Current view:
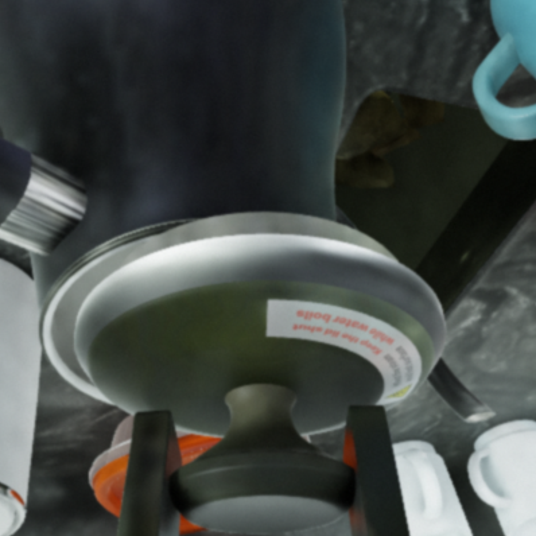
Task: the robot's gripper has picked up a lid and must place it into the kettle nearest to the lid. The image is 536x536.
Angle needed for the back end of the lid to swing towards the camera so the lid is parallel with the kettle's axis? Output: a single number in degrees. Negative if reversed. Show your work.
If it were straight, the lid would be seen about 52° from end-on
It's seen about 58° from end-on
Its back end leans 58 - 52 = 6° further from the camera, so its leading end points nearer to the camera
Final answer: 6

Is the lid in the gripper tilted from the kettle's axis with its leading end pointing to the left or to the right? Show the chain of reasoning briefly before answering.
Leading end at (257, 305)
30 mm back along its center line: (261, 428)
If it were straight, that would be at (281, 418)
The difference has a component of 20.6 px to the left
At about 4.85 px/mm, that's 20.6 / 4.85 = 4.2 mm
Its back end leans asin(4.2 / 30) = 8° that way, so its leading end points to the right
Final answer: right

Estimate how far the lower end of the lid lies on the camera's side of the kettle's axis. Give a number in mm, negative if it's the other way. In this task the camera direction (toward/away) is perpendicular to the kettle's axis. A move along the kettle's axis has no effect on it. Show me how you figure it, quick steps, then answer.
Leading end at (257, 305), kettle at (198, 335)
Gap along the axis ≈ 8.0 mm
Pushed straight in, it lands at (252, 280)
Its miss has a component of 45.9 px nearer to the camera
Scale that way ≈ 2.44 px/mm
Offset = 45.9 / 2.44 = 18.8 mm
Final answer: 18.8
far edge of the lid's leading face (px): (264, 370)
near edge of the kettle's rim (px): (175, 235)
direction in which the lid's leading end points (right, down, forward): [-0.01, -0.82, 0.57]
